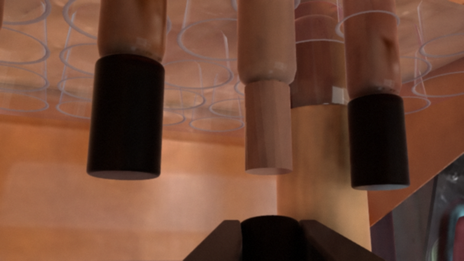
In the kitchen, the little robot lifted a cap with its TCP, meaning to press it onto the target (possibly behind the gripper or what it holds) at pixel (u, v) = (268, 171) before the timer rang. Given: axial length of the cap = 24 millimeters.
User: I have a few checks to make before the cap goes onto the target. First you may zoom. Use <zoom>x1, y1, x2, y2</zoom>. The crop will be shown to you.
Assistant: <zoom>180, 111, 330, 261</zoom>
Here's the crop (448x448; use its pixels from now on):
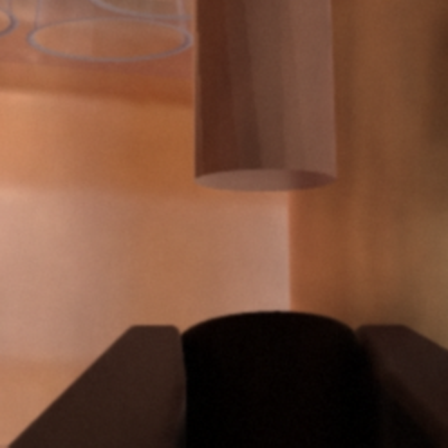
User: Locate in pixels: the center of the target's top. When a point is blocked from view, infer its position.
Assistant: [264, 181]
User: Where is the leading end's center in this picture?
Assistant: [266, 335]
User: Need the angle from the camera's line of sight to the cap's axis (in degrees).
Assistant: 74 degrees
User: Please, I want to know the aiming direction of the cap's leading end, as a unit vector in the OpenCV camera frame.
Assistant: [-0.01, -0.88, 0.47]
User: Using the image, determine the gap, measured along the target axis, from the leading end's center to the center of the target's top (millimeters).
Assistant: 11.3 mm
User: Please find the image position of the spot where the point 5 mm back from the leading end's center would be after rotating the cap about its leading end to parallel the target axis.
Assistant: [267, 398]
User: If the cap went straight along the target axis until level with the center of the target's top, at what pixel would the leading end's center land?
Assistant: [263, 198]
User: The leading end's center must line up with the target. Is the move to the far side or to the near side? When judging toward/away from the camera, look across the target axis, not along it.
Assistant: near side
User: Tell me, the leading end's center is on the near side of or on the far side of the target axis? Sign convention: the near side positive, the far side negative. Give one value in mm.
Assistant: -9.5
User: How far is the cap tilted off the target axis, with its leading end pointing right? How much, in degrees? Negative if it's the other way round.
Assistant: -2
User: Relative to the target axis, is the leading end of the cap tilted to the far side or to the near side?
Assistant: far side
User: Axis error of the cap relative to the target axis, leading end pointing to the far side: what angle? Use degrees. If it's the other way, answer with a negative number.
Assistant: 14
